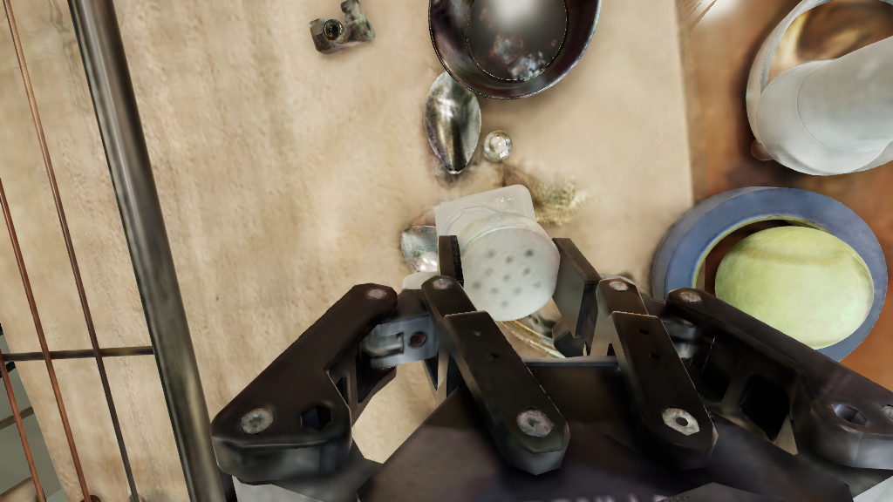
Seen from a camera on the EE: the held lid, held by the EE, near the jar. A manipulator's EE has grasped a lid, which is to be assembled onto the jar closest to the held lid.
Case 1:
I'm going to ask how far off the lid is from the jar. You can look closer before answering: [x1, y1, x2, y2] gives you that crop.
[390, 180, 590, 380]
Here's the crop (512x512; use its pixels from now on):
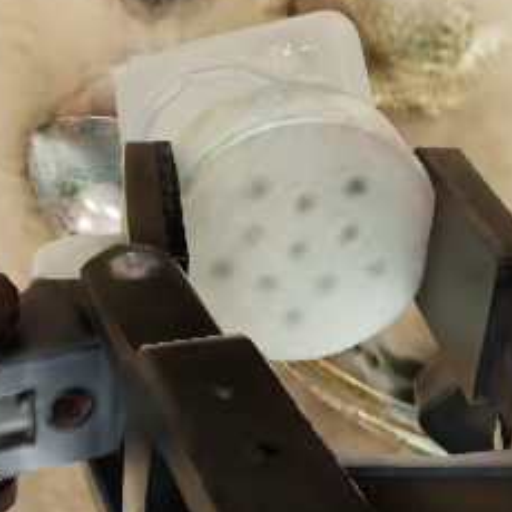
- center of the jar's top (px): [223, 173]
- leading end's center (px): [281, 200]
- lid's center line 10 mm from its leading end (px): [293, 228]
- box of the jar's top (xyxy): [121, 68, 329, 275]
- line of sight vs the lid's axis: 26.6 degrees
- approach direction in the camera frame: [0.21, -0.18, 0.96]
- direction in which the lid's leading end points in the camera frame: [-0.06, -0.40, 0.92]
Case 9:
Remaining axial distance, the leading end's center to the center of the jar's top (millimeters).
Can't tell exactly when looking along the axis: about 0 to 17 mm. A look from the side would help.
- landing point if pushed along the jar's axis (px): [287, 188]
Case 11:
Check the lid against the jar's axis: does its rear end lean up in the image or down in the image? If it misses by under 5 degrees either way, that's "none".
down
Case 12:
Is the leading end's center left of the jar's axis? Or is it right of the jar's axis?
right
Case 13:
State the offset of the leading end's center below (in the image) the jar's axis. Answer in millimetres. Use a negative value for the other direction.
2.1
